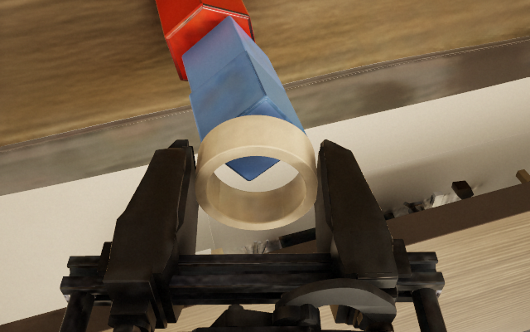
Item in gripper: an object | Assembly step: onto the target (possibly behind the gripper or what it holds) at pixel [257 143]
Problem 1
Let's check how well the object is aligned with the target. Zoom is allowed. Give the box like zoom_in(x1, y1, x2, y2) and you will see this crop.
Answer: zoom_in(180, 40, 420, 280)
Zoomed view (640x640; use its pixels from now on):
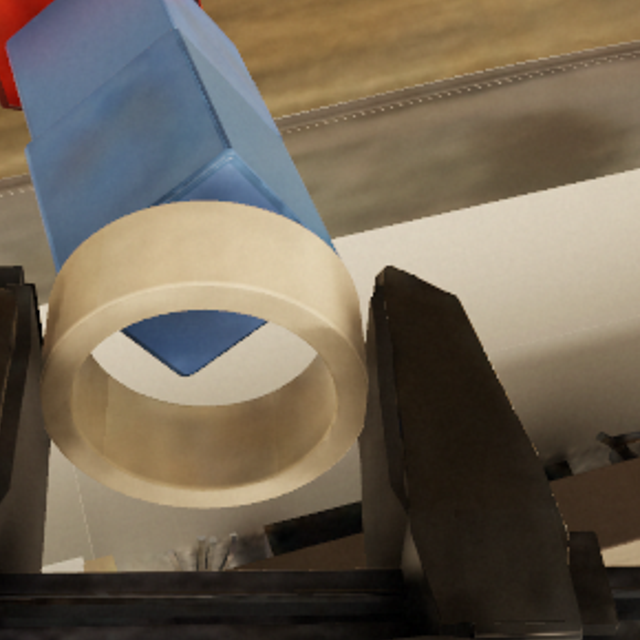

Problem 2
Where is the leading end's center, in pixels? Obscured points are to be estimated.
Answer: (204, 320)

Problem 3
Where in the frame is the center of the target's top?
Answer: (207, 277)

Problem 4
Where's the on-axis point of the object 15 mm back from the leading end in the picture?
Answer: (204, 406)

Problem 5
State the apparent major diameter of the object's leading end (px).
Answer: 311 px

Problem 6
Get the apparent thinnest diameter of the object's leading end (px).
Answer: 225 px

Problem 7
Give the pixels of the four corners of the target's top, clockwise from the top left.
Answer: (52, 286), (231, 149), (350, 269), (186, 385)

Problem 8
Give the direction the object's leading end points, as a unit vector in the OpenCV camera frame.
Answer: [-0.01, -0.70, 0.71]

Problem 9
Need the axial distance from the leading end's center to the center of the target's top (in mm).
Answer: 8 mm

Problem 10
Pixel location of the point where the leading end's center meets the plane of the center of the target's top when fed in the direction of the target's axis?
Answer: (190, 282)

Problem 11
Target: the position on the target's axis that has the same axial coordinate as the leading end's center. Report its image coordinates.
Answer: (221, 316)

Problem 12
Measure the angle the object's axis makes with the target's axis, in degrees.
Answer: 15 deg
